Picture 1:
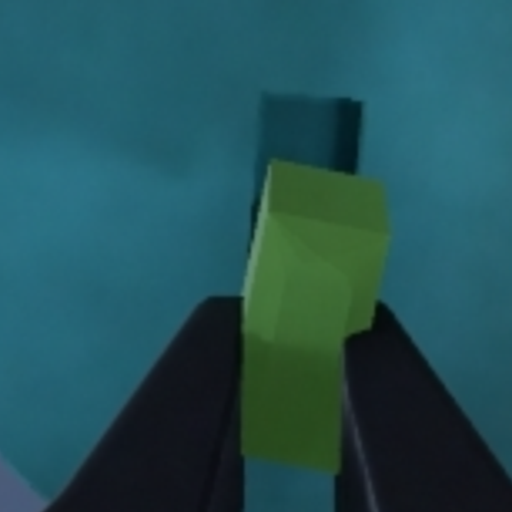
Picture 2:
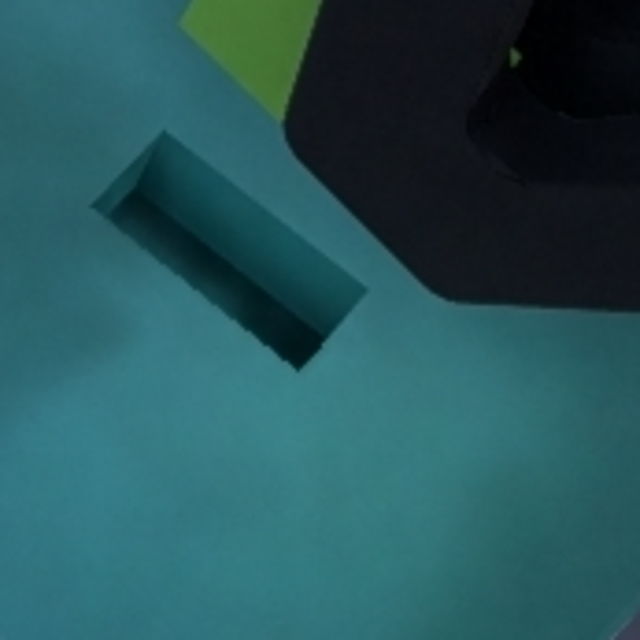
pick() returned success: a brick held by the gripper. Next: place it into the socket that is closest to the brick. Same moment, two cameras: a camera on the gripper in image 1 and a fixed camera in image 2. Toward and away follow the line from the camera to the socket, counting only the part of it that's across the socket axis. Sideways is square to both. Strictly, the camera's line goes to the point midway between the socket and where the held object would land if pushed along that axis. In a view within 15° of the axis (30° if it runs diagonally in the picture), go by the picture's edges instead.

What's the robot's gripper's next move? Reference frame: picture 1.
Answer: Roll the brick 7 degrees counterclockwise, as seen from its tail end. Then guide it straight in.
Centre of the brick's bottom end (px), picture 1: (303, 280)
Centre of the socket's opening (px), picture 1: (305, 198)
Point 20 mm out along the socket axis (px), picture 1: (304, 298)
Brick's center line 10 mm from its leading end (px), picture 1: (303, 346)
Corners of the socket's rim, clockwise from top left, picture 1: (260, 92), (367, 100), (350, 304), (244, 296)
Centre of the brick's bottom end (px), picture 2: (316, 86)
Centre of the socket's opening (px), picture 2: (230, 247)
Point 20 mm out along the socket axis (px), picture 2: (334, 67)
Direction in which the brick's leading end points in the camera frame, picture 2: [-0.25, 0.60, 0.76]
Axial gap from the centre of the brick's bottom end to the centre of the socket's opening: 17.8 mm
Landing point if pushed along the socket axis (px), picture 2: (225, 245)
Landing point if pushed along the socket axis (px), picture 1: (304, 194)
